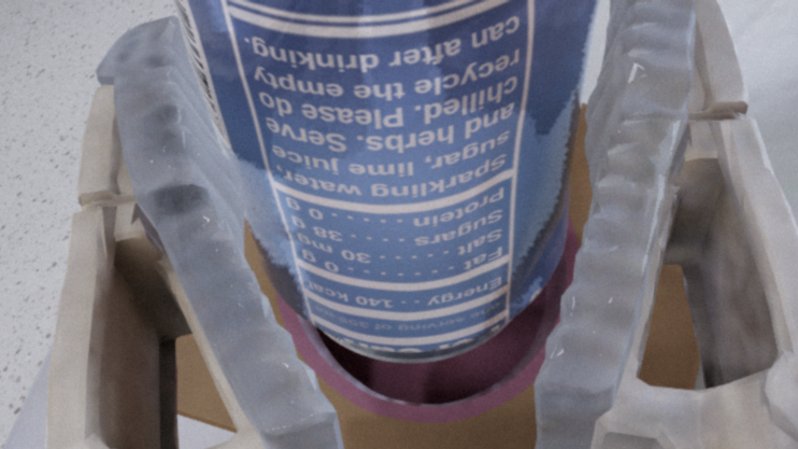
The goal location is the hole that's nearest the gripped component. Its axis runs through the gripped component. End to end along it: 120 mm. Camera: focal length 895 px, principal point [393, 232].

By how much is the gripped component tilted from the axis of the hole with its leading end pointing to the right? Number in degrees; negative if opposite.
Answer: 2
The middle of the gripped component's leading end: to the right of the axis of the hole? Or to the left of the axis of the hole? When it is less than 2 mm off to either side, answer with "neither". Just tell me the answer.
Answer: Left
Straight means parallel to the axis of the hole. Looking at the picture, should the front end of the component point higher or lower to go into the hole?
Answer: higher
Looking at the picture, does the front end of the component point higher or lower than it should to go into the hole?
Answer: lower
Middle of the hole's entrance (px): [426, 267]
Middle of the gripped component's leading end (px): [413, 256]
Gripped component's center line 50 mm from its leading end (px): [398, 97]
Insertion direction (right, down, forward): [0.04, 0.17, 0.99]
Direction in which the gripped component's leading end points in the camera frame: [0.07, 0.59, 0.80]
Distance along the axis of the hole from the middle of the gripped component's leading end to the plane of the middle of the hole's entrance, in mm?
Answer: Unclear from nearly end-on: probably 16 to 39 mm. A look from the side would settle it.
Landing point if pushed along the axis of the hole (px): [414, 268]
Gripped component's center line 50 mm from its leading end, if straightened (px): [408, 214]
